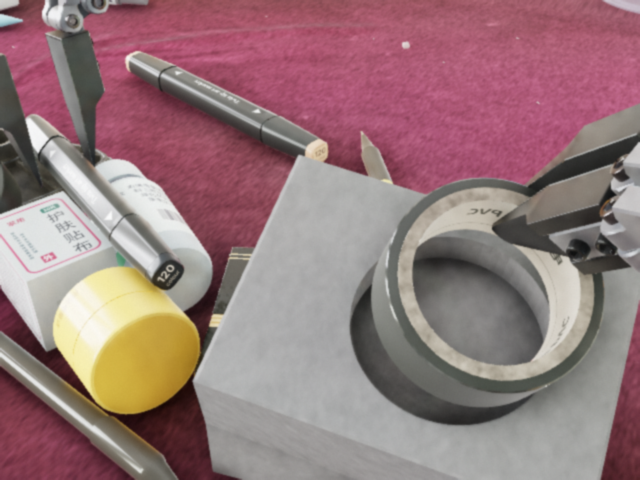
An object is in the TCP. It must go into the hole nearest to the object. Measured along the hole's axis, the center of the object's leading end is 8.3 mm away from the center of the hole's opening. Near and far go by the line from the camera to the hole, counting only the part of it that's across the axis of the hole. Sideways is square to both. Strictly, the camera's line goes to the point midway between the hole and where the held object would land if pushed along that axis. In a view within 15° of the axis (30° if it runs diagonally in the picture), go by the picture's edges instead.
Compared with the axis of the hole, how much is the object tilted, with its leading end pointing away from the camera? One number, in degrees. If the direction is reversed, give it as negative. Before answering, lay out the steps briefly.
Leading end at (473, 303)
20 mm back along its center line: (495, 282)
If it were straight, that would be at (485, 269)
The difference has a component of 7.8 px nearer to the camera
At about 3.41 px/mm, that's 7.8 / 3.41 = 2.3 mm
Its rear end leans asin(2.3 / 20) = 7° that way, so its leading end points further from the camera
=> 7

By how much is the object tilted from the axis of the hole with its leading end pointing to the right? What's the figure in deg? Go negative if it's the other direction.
-9

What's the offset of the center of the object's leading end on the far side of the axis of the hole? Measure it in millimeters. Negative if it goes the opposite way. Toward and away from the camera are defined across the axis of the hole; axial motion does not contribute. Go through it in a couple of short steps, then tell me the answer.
Leading end at (473, 303), hole at (452, 325)
Gap along the axis ≈ 8.3 mm
Pushed straight in, it lands at (468, 316)
Its miss has a component of 14.3 px further from the camera
Scale that way ≈ 3.18 px/mm
Offset = 14.3 / 3.18 = 4.5 mm
=> 4.5
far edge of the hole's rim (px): (481, 242)
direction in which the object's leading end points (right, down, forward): [-0.12, 0.34, 0.93]
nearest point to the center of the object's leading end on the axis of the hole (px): (456, 313)
